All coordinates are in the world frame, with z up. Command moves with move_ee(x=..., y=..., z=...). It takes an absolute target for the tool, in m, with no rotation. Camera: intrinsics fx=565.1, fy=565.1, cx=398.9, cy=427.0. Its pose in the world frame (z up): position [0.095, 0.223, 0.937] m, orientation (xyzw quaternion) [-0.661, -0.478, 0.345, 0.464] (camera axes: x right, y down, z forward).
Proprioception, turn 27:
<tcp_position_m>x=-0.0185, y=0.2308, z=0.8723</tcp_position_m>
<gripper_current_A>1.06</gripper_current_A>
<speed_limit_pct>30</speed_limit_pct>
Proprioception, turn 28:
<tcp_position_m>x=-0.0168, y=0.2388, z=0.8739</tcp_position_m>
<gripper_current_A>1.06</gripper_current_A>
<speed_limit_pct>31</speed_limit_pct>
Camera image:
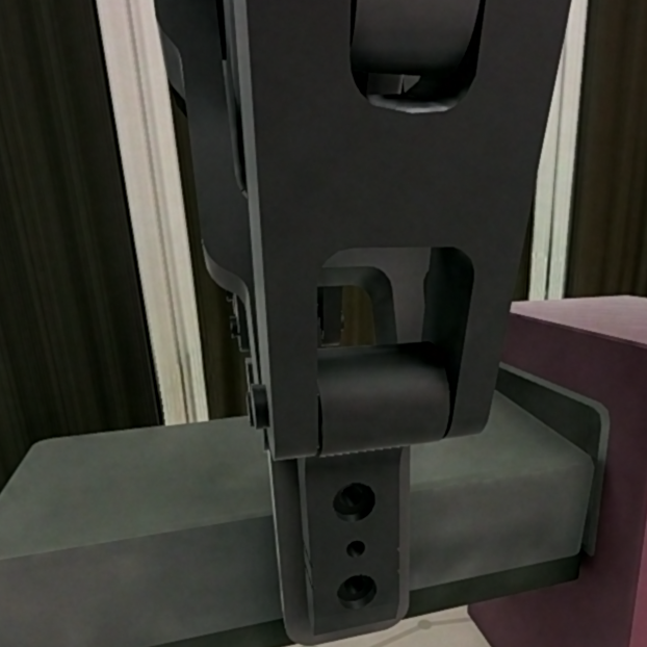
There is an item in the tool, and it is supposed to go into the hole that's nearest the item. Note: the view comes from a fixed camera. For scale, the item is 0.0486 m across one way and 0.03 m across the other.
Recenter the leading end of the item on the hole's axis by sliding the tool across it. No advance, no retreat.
move_ee(x=-0.0204, y=0.2388, z=0.8800)

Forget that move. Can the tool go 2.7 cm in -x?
move_ee(x=-0.0438, y=0.2388, z=0.8739)
